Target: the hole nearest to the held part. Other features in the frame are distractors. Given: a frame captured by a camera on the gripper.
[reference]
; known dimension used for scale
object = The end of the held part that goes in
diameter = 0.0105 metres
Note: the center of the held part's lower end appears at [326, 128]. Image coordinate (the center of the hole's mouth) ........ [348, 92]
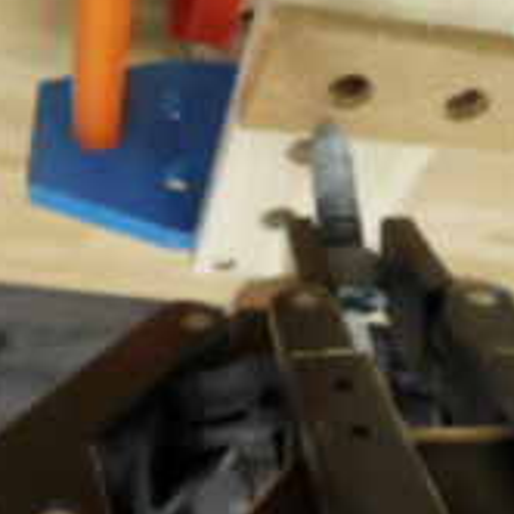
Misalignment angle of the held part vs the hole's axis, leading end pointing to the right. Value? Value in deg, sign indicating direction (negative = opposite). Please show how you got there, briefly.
Leading end at [326, 128]
50 mm back along its center line: [348, 295]
If it were straight, that would be at [361, 294]
The difference has a component of 12.6 px to the left
At about 4.37 px/mm, that's 12.6 / 4.37 = 2.9 mm
Its tail end leans asin(2.9 / 50) = 3° that way, so its leading end points to the right
Answer: 3

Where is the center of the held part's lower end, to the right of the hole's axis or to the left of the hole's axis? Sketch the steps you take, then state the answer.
Leading end at [326, 128], hole at [348, 92]
Gap along the axis ≈ 7.6 mm
Pushed straight in, it lands at [322, 107]
Its miss has a component of 29.1 px to the left
Scale that way ≈ 3.65 px/mm
Offset = 29.1 / 3.65 = 8.0 mm
Answer: Left
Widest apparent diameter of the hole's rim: 49 px
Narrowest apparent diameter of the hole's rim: 31 px
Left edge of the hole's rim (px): [325, 98]
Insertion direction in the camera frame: [-0.07, -0.79, 0.61]
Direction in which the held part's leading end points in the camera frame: [-0.01, -0.79, 0.62]
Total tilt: 3°
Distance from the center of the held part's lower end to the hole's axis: 8.7 mm
